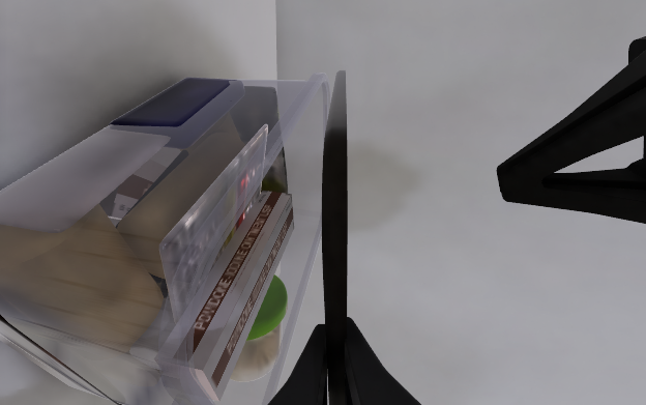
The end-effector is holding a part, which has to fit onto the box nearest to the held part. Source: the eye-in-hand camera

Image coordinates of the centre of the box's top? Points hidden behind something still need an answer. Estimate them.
(299, 232)

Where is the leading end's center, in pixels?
(334, 208)

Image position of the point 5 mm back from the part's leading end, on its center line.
(343, 208)

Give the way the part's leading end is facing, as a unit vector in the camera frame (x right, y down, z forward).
[-1.00, 0.00, 0.05]

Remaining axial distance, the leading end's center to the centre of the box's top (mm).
16.3 mm

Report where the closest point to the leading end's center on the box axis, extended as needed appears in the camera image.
(328, 236)

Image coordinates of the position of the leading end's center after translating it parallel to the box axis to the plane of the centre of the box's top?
(307, 204)

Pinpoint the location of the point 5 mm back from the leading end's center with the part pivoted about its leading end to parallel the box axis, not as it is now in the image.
(343, 209)

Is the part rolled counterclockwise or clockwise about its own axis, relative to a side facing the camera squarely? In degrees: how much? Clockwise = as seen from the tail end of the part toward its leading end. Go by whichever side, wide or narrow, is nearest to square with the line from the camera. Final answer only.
31 degrees counterclockwise

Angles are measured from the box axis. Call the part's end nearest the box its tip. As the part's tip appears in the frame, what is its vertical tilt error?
Tip tilted down

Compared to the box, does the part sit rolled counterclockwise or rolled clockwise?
clockwise

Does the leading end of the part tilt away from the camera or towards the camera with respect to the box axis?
towards

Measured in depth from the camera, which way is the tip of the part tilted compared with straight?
Toward the camera

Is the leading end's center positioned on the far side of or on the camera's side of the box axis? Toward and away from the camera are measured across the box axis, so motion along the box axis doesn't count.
far side
